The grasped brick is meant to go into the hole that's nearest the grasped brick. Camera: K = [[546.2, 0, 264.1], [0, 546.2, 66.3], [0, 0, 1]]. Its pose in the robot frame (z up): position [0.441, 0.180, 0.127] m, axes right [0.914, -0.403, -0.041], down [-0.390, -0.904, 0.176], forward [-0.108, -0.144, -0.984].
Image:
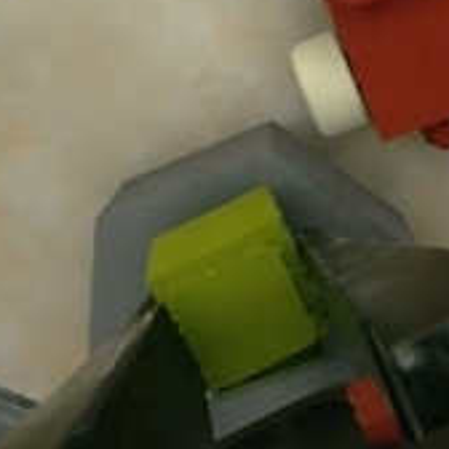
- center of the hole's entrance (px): (248, 326)
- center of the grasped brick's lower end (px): (235, 263)
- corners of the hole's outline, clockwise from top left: (170, 296), (279, 255), (326, 355), (219, 393)
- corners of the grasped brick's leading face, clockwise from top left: (151, 239), (266, 184), (315, 285), (206, 339)
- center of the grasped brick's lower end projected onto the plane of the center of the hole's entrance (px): (237, 252)

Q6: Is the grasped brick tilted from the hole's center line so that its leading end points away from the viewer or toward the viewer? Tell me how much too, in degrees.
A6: away, 2 degrees

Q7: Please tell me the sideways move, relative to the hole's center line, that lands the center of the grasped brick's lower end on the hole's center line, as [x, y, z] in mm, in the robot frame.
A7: [-6.2, -21.3, 0.0]

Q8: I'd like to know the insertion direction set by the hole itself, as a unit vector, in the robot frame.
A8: [0.00, 0.00, -1.00]

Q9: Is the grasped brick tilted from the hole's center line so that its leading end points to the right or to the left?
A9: left

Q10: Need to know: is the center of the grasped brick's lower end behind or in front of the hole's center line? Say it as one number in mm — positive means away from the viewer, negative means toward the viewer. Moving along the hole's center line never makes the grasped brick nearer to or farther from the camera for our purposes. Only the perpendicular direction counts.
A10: -21.4

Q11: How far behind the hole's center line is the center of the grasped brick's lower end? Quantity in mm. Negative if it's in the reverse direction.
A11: -21.4

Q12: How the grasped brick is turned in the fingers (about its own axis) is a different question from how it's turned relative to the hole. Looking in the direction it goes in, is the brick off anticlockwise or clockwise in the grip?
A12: anticlockwise

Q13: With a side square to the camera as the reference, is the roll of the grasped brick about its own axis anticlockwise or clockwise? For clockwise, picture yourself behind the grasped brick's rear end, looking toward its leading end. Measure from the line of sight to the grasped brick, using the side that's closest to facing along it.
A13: anticlockwise

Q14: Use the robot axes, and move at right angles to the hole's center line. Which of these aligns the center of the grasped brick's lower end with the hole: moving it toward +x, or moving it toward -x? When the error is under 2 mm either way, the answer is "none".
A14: -x

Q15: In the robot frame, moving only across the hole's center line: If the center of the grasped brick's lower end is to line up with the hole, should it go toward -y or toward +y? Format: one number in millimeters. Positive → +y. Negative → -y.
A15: -21.3
